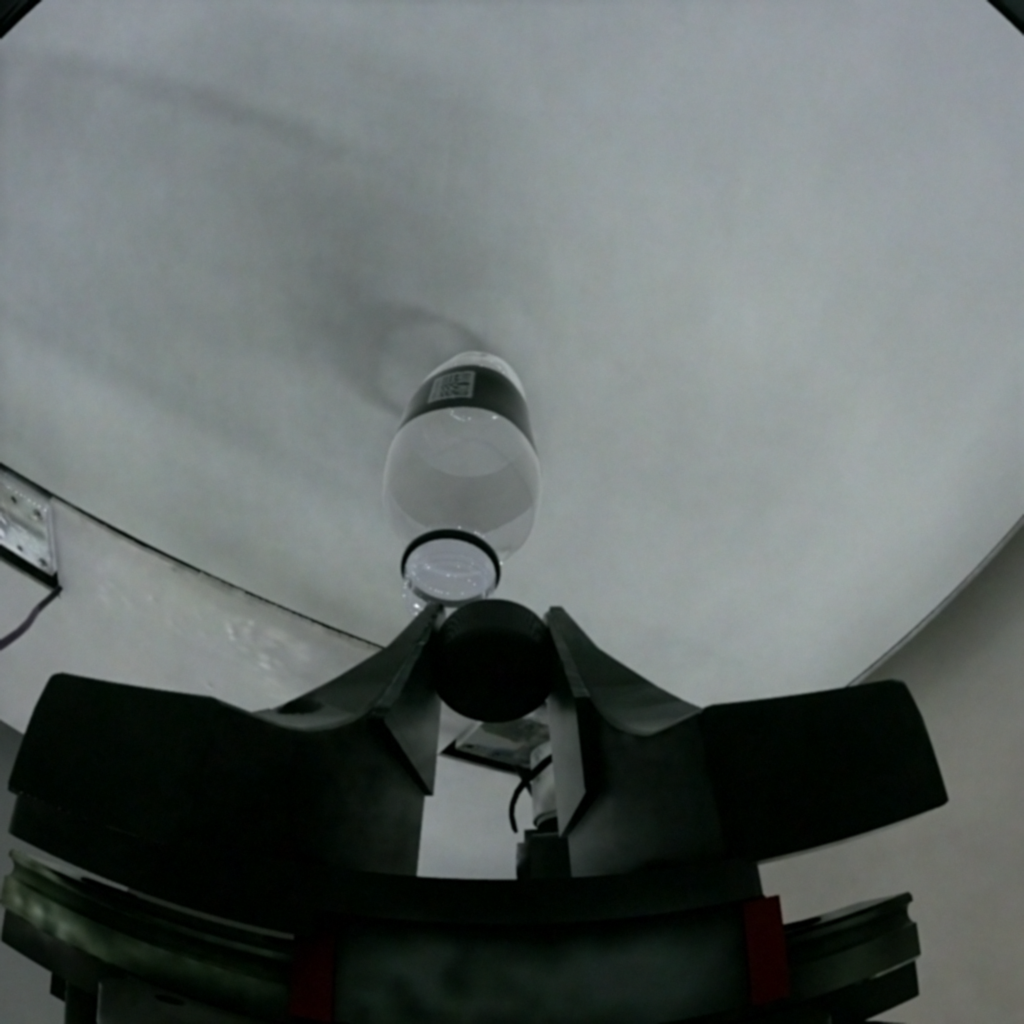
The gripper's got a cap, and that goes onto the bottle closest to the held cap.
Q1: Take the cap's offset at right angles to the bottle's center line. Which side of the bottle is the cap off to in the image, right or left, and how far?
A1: Right, 13.6 mm
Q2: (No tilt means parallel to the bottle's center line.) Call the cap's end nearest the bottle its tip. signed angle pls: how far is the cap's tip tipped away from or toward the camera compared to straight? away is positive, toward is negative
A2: +15°
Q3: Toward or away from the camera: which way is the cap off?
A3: Toward the camera
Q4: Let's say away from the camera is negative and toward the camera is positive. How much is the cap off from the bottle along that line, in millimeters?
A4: +2.9 mm
